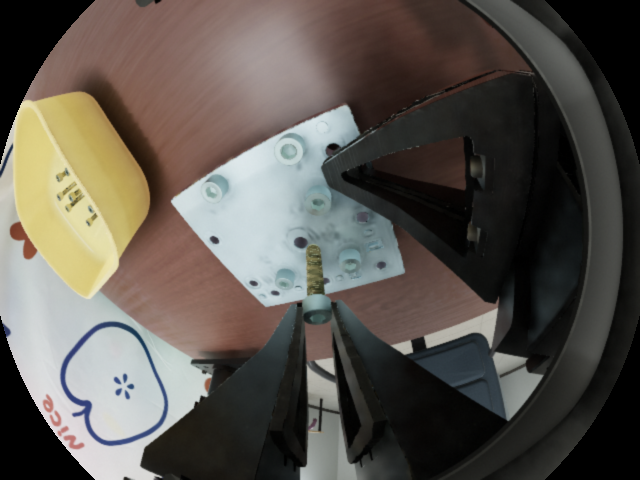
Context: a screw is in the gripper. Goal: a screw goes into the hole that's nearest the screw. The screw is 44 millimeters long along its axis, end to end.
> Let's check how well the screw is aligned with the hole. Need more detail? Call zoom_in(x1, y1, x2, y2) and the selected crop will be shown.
zoom_in(270, 210, 370, 310)
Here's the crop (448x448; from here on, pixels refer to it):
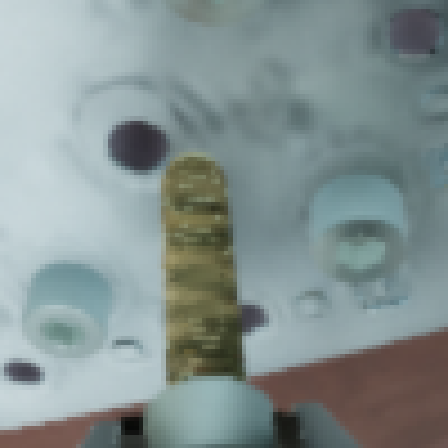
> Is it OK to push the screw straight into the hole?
No. Swing the screw's back end 6° left, pivoting on its leading end. Move the screw 7 mm left and 4 mm to the far side. Then guide it straight in.
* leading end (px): (194, 170)
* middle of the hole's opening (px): (138, 147)
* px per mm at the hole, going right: 7.8
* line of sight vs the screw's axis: 41°
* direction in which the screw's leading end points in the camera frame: [-0.06, -0.63, 0.78]
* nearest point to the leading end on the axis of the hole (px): (131, 187)
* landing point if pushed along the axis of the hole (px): (198, 130)
